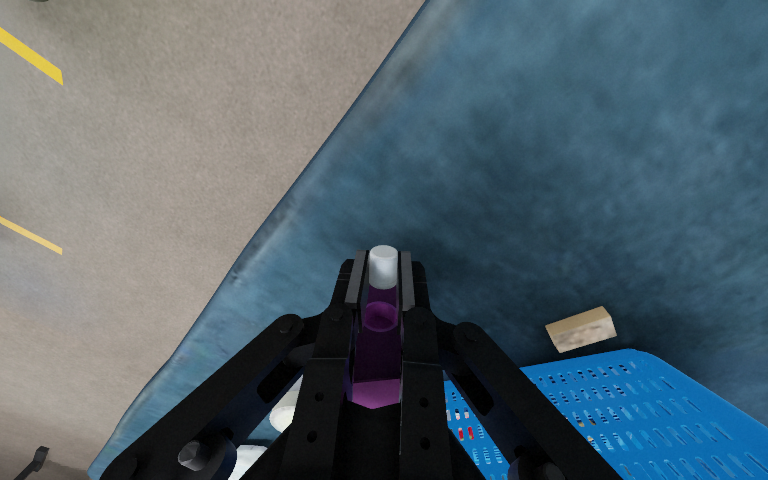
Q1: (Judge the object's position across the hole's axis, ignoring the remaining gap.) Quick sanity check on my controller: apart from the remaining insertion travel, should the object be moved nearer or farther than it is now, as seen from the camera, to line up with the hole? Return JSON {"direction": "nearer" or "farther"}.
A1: {"direction": "nearer"}
